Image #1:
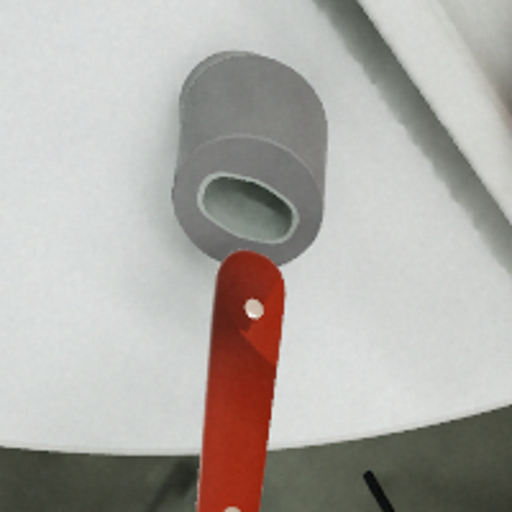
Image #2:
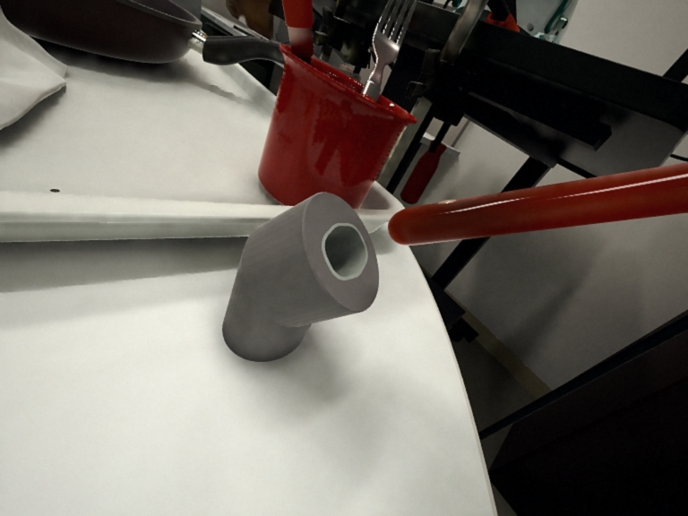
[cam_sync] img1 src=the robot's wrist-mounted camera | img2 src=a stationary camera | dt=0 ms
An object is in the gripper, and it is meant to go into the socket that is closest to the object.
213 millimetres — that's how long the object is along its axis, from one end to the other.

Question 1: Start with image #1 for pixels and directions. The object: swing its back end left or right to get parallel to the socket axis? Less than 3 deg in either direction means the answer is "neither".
neither
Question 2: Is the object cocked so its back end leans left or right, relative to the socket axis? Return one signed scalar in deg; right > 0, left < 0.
-0.6
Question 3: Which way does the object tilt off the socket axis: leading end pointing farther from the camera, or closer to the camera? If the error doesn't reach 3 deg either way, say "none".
Closer
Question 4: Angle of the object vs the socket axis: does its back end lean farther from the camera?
Yes
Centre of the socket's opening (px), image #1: (248, 209)
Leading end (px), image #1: (253, 254)
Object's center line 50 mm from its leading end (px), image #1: (233, 453)
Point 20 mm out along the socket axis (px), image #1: (242, 273)
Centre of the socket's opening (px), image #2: (347, 249)
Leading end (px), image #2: (389, 228)
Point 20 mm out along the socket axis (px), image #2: (408, 226)
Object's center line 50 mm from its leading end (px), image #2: (625, 195)
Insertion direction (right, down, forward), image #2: [-0.80, 0.30, 0.52]
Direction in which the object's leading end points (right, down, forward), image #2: [-0.90, 0.09, 0.42]
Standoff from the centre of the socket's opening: 14.1 mm
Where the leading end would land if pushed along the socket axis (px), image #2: (349, 244)
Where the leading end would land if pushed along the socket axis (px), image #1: (257, 209)
